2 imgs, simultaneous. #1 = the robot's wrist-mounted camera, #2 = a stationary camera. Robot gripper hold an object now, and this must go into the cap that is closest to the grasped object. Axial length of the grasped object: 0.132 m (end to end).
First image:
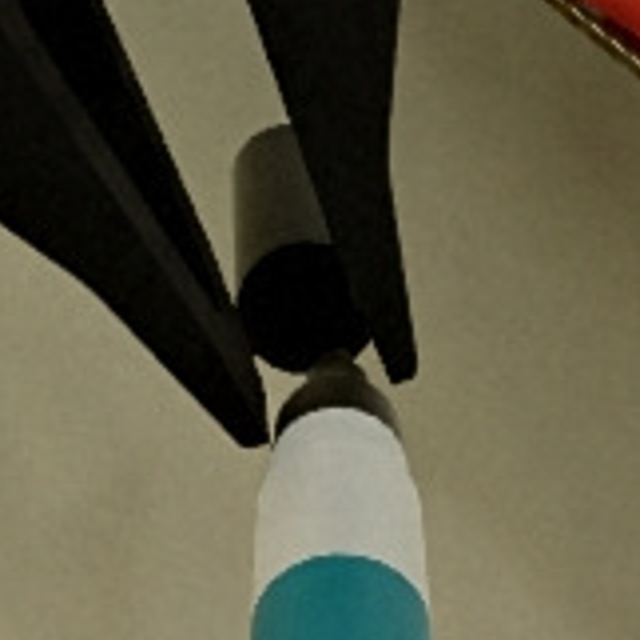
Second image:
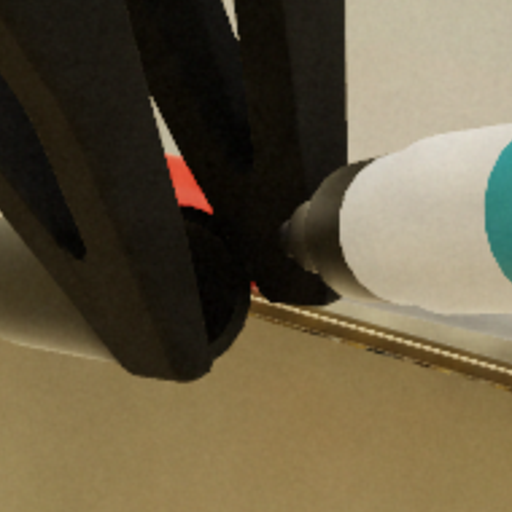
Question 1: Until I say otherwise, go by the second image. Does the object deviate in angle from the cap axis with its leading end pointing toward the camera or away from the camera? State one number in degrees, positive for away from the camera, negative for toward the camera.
5

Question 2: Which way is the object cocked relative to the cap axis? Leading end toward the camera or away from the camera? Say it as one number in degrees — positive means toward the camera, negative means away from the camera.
-5

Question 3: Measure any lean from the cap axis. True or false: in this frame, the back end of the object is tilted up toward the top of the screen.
True

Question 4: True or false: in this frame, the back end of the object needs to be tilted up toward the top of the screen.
False

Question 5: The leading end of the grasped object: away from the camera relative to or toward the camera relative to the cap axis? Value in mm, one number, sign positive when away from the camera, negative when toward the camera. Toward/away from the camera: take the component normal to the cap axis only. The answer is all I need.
1.0

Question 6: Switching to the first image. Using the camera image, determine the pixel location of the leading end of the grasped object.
(336,355)

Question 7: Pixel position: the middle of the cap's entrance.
(308,310)

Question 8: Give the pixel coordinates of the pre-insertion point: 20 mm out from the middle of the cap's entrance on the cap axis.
(320,391)

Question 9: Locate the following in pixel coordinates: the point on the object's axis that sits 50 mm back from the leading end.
(340,592)

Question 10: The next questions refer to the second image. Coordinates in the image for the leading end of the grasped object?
(287,239)

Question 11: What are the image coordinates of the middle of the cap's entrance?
(176,288)

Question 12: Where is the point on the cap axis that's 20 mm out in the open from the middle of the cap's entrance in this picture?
(265,295)

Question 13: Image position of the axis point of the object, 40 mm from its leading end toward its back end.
(476,222)

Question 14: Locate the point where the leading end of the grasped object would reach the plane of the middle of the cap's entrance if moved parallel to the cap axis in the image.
(188,235)

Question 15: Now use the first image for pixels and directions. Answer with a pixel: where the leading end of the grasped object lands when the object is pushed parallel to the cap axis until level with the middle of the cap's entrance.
(321,267)

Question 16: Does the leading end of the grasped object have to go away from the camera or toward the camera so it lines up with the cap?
away

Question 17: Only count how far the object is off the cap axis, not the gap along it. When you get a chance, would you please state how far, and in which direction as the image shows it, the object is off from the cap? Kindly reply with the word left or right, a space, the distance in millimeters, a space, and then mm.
right 2.4 mm
